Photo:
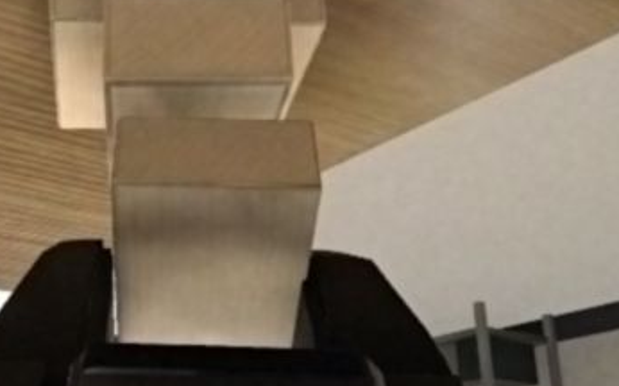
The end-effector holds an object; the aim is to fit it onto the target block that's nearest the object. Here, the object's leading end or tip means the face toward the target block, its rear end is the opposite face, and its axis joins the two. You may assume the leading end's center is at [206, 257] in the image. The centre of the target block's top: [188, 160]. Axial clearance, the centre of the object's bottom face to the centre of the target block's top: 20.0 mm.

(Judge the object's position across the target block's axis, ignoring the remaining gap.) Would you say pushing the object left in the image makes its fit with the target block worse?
No
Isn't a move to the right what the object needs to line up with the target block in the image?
No
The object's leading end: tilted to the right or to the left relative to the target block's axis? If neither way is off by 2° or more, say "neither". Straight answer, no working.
neither
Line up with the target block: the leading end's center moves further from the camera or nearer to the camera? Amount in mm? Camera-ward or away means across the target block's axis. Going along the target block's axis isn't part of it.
further, 5.3 mm
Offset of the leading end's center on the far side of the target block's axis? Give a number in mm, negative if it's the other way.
-5.3
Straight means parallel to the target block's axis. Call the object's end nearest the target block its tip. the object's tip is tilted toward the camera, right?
no
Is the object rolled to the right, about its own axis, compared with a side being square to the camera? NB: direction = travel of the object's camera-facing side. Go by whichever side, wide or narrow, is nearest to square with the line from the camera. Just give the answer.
yes
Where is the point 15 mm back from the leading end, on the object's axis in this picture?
[207, 325]
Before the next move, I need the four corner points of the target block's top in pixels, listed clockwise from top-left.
[101, 82], [296, 81], [250, 215], [111, 216]
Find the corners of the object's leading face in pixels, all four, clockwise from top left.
[116, 113], [314, 117], [274, 366], [125, 363]
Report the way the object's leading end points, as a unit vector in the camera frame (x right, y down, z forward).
[0.01, -0.73, 0.68]
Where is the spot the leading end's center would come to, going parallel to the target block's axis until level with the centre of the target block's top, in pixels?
[202, 148]
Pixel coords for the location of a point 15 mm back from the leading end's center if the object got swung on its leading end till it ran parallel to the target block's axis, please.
[209, 343]
